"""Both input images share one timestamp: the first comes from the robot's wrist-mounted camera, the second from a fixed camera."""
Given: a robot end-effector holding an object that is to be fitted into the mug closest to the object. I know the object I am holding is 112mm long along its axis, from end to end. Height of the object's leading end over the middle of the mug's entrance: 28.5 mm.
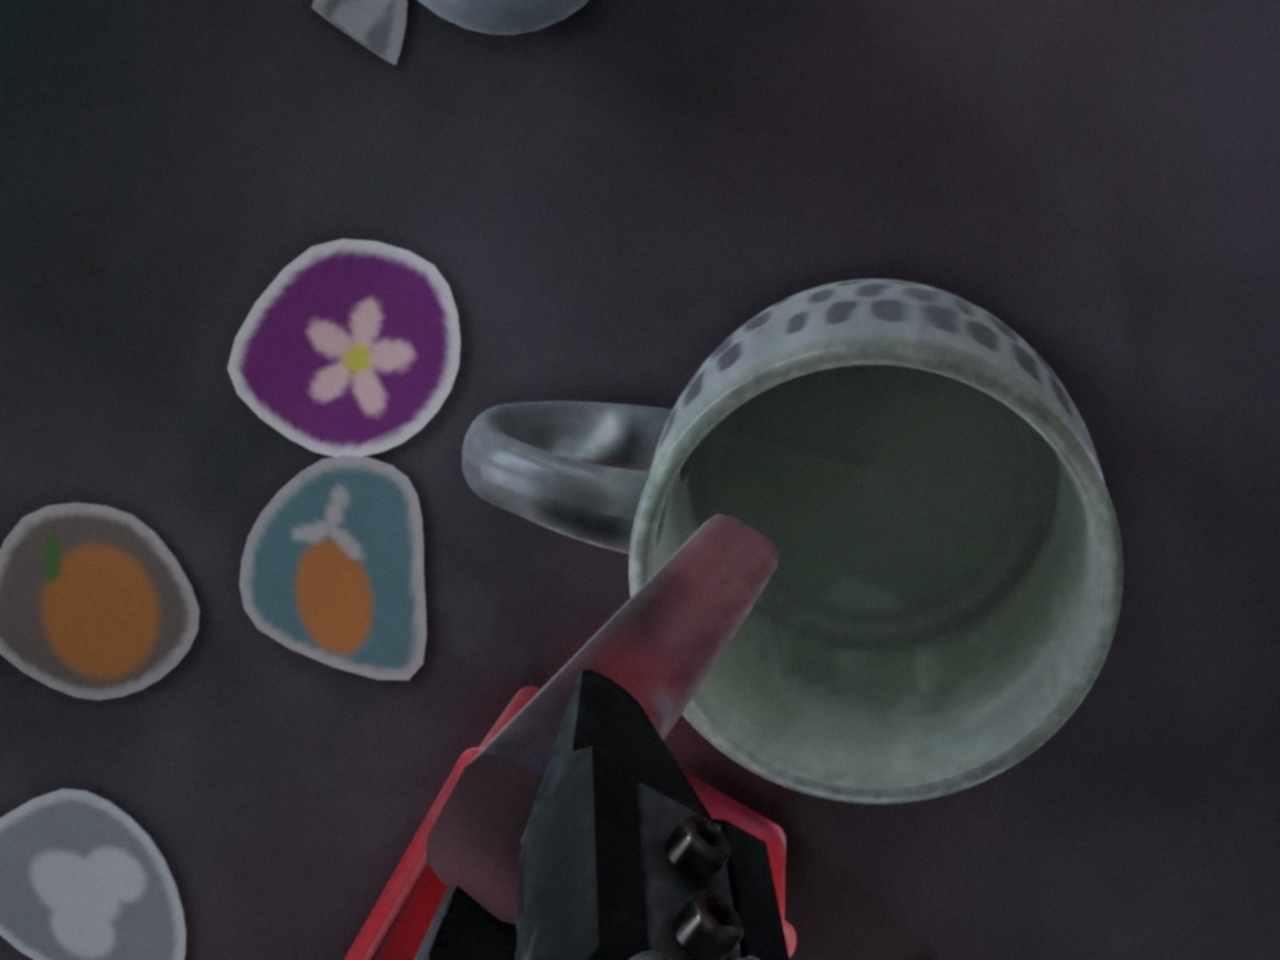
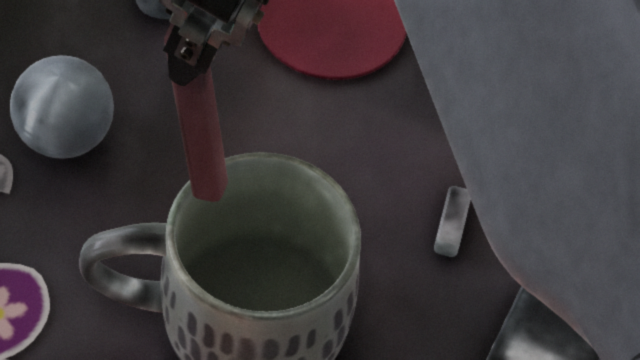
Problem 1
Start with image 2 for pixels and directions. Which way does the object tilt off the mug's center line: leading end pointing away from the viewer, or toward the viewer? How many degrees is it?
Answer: toward, 2 degrees

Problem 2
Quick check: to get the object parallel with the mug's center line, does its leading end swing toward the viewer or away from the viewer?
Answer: away

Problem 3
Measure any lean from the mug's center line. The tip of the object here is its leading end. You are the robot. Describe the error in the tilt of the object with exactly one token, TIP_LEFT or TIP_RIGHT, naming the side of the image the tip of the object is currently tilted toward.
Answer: TIP_RIGHT

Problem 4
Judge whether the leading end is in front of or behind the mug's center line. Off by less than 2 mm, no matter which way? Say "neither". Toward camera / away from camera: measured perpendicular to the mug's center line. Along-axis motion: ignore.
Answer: behind

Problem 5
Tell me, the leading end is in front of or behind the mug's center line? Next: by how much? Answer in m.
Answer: behind, 0.0061 m

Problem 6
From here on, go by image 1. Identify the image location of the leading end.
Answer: (727, 566)

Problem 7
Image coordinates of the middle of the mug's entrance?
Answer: (869, 584)

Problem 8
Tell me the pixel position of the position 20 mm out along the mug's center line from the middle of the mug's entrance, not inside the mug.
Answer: (869, 621)

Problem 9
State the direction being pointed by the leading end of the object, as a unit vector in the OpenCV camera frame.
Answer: [0.26, -0.19, 0.95]

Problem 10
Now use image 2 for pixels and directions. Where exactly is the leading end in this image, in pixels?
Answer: (210, 186)

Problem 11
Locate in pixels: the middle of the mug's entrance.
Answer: (264, 232)

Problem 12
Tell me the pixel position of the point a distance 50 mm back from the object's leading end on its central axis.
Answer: (199, 122)

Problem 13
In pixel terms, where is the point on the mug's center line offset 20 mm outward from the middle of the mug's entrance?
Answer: (266, 210)

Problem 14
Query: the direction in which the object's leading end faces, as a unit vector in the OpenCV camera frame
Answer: [0.05, 0.58, 0.81]

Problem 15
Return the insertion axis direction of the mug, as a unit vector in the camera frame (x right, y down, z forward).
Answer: [-0.08, 0.54, 0.84]

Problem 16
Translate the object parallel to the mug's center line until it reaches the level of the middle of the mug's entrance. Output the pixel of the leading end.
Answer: (208, 217)

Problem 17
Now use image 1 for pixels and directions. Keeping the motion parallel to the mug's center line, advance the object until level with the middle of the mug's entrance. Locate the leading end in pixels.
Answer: (741, 518)

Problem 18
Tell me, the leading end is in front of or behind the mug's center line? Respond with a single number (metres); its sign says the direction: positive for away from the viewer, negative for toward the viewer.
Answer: -0.0100

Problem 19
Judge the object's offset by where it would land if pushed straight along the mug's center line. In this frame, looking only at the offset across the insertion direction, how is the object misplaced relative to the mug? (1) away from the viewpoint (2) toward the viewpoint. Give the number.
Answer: 2

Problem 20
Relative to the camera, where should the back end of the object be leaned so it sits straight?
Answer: Away from the camera
